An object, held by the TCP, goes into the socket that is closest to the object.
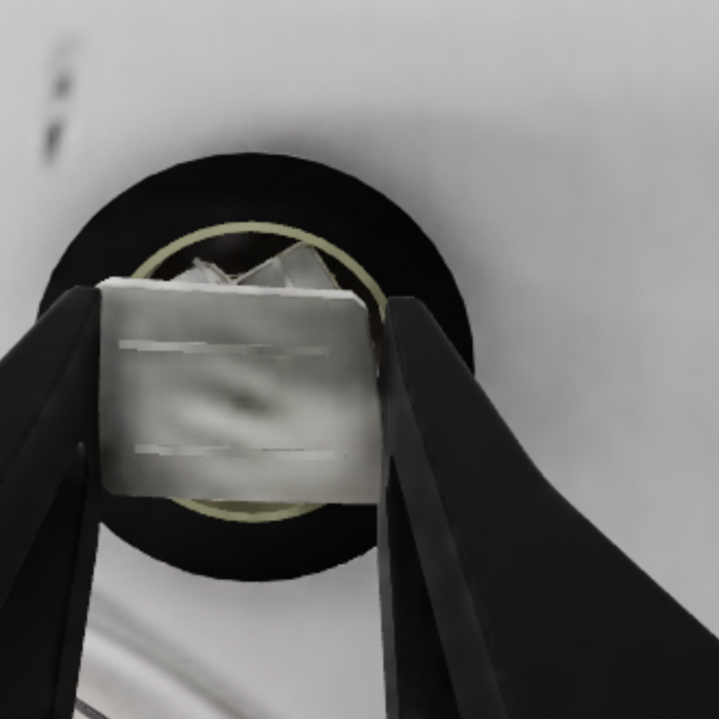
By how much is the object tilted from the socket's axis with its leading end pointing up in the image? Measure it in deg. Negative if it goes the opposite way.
-2
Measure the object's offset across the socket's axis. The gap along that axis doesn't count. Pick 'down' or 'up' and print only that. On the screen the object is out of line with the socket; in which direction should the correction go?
down
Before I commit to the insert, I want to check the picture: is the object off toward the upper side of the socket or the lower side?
It's off toward the upper side in the picture.
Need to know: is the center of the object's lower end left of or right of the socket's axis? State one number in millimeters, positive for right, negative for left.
1
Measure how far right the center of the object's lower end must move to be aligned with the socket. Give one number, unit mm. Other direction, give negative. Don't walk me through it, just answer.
-1
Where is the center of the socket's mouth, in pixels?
(251, 376)
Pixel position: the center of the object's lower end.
(244, 382)
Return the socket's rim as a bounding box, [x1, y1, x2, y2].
[108, 230, 397, 511]
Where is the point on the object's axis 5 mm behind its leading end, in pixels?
(242, 391)
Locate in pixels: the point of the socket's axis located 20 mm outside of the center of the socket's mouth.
(243, 411)
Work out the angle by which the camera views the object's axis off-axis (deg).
10°
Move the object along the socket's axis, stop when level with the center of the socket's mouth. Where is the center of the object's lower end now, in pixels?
(255, 336)
